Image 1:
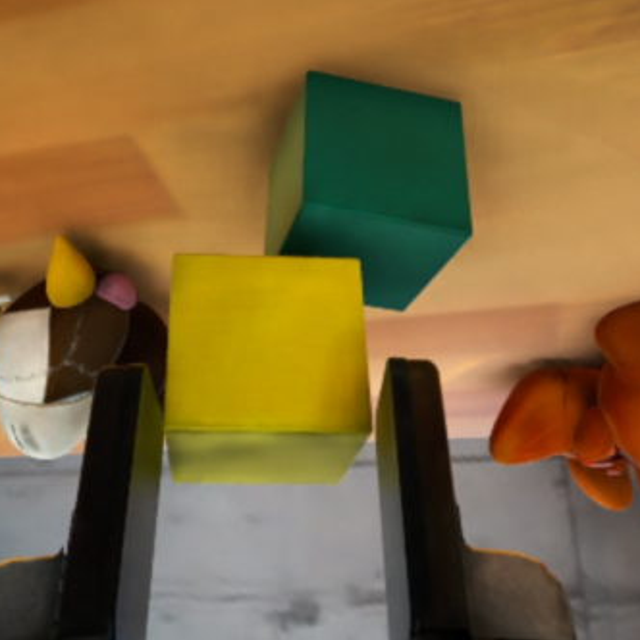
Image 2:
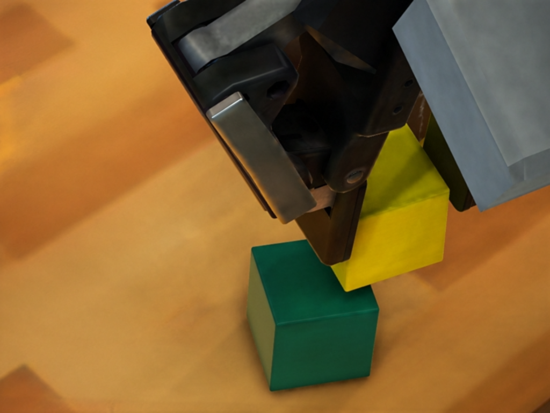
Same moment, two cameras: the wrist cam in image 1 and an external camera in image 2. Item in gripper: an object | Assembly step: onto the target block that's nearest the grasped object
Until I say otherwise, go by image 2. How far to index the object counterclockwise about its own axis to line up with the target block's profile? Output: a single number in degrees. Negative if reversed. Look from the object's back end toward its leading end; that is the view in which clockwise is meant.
-9.2
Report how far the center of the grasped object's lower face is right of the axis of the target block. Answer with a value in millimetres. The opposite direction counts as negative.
+14.4
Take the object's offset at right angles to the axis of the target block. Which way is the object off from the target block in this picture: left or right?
right
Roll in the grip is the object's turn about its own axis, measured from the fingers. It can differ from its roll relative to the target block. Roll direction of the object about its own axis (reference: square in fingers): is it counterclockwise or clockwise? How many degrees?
5.8° clockwise
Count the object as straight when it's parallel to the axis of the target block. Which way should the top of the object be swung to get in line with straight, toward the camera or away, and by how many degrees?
Away from the camera, 2.0°
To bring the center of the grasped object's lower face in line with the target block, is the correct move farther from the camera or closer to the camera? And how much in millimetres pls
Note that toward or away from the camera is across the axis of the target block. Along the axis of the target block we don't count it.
9.1 mm closer
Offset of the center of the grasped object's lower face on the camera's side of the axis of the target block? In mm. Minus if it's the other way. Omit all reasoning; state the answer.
-9.1
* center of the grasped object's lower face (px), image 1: (261, 298)
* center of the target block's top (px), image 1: (359, 265)
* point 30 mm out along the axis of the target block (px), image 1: (360, 426)
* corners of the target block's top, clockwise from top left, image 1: (302, 203), (476, 235), (404, 313), (260, 291)
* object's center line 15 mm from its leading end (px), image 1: (261, 378)
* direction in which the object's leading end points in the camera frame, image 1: [-0.01, -0.89, 0.45]
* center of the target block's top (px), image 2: (314, 277)
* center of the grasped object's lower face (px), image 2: (372, 240)
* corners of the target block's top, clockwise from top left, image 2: (250, 245), (352, 231), (380, 309), (275, 325)
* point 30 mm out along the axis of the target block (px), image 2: (322, 201)
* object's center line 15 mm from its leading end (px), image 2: (374, 203)
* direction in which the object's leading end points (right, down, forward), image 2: [-0.01, 0.67, 0.74]
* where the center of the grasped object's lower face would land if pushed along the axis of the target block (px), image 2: (369, 259)
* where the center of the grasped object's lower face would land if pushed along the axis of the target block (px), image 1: (263, 260)
